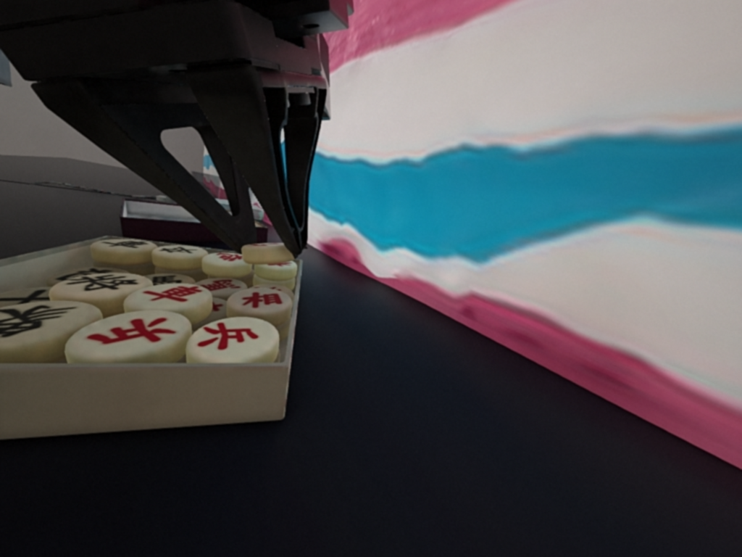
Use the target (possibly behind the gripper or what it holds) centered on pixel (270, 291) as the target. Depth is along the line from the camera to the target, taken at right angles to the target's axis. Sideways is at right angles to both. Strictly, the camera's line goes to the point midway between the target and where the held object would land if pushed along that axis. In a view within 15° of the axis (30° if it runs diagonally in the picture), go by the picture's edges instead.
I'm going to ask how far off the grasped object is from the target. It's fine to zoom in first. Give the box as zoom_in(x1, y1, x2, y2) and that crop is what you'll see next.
zoom_in(230, 240, 330, 340)
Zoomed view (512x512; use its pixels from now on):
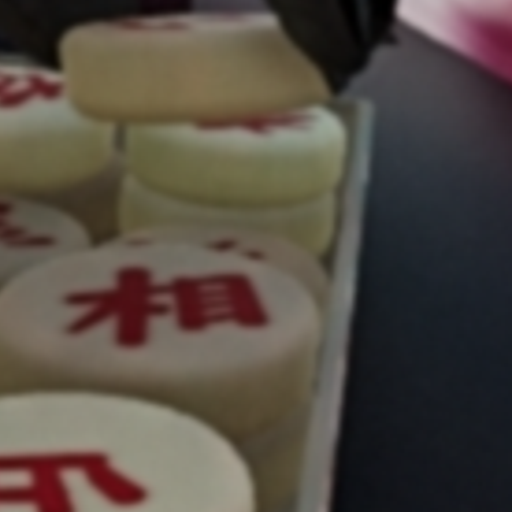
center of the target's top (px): (206, 265)
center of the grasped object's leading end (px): (211, 108)
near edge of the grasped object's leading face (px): (205, 126)
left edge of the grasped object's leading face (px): (71, 117)
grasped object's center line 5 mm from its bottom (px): (205, 61)
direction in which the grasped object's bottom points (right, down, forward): [0.01, 0.97, 0.22]
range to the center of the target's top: 14.4 cm
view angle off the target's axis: 66 degrees
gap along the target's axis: 19 mm
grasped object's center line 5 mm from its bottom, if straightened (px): (214, 63)
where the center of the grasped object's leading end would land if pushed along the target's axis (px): (200, 266)
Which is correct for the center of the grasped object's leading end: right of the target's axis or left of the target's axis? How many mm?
1 mm left
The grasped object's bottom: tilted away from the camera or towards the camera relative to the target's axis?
towards
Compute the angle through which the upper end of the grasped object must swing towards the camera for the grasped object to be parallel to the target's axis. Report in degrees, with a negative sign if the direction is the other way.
9
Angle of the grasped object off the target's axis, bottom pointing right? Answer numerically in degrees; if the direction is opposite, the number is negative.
9
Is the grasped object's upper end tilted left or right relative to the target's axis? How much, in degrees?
9 degrees left
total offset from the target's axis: 1 mm
